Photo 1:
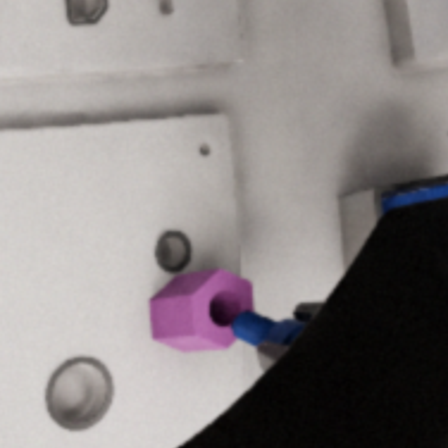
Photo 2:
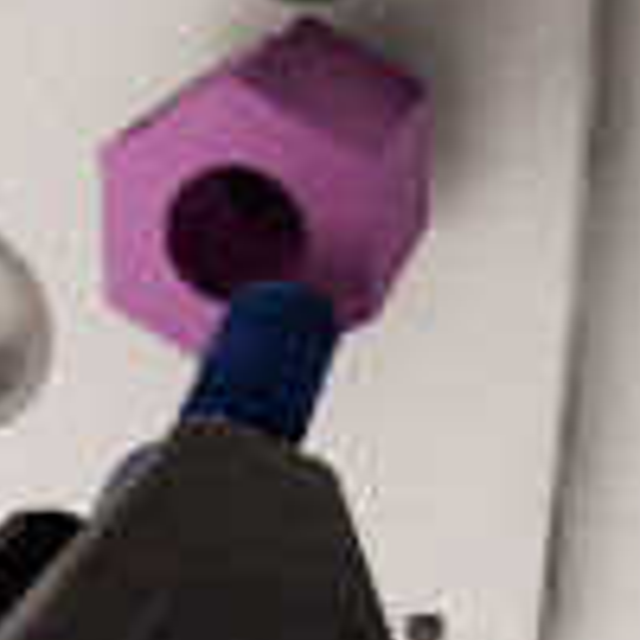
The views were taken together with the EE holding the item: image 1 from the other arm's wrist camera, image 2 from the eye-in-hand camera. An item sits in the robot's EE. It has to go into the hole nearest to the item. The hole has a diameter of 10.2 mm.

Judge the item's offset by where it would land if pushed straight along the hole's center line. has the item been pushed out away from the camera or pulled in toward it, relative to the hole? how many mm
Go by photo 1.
pushed out away from the camera, 4.4 mm

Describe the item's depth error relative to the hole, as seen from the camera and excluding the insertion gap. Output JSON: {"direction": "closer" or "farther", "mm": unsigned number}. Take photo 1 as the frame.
{"direction": "farther", "mm": 4.4}

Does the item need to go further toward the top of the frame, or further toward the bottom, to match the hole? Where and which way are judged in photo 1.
Further toward the top

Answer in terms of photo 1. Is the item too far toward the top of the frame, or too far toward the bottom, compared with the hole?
Too far toward the bottom

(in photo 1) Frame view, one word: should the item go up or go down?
up

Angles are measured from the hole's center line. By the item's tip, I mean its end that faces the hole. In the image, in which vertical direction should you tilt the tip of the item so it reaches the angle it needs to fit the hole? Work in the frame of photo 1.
Down

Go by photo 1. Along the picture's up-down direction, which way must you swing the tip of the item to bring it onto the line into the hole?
Downward

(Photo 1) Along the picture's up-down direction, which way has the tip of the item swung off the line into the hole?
Upward
